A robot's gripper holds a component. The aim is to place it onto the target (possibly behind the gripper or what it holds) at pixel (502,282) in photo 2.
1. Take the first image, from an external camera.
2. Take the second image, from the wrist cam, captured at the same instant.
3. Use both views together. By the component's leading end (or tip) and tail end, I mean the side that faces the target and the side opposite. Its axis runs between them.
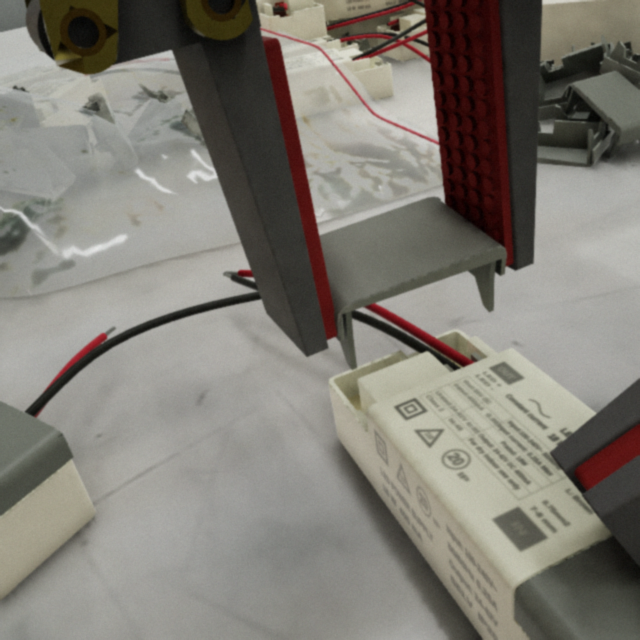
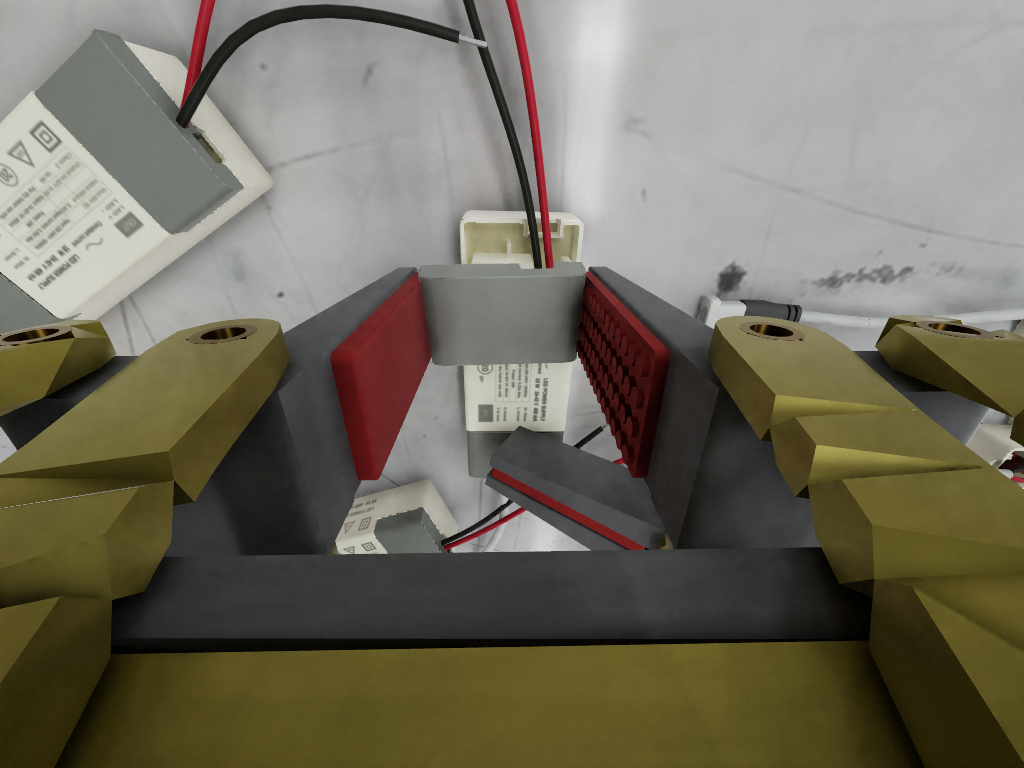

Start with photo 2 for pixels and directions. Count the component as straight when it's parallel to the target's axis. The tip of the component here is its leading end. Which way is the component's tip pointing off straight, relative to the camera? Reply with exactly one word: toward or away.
toward
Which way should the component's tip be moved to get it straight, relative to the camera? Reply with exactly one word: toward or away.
away
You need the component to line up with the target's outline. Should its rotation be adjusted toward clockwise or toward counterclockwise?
It should be adjusted toward clockwise.
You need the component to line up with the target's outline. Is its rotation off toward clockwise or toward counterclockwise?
It's off toward counterclockwise.
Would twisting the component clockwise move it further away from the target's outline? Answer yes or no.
No
